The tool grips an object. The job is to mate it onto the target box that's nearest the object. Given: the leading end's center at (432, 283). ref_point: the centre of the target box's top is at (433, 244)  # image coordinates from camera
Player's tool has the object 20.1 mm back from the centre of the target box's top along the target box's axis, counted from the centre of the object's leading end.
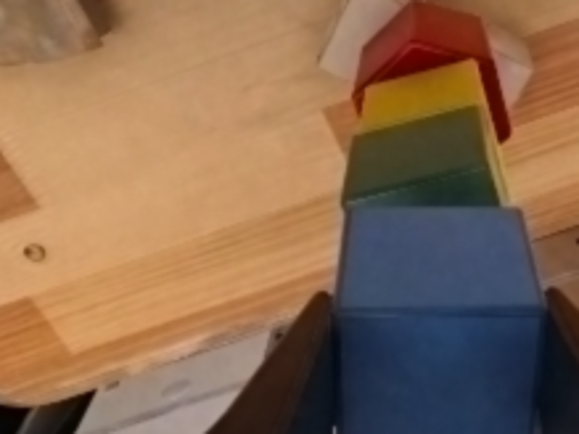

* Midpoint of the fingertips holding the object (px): (429, 306)
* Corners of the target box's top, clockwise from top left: (337, 200), (488, 163), (521, 285), (381, 319)
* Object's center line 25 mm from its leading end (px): (437, 387)
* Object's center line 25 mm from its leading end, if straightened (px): (435, 386)
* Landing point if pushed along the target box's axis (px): (431, 221)

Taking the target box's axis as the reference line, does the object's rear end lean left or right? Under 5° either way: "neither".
neither

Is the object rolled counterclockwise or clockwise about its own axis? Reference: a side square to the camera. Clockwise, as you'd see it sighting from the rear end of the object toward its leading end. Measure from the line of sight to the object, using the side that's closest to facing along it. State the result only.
Clockwise

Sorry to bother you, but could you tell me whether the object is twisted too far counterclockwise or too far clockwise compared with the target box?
Clockwise

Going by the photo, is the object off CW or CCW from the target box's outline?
It's off 16.5° CW.

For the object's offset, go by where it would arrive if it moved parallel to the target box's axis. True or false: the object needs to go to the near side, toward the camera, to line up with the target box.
False

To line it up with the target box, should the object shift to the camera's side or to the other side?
the other side

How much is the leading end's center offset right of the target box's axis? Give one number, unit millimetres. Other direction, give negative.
-0.2
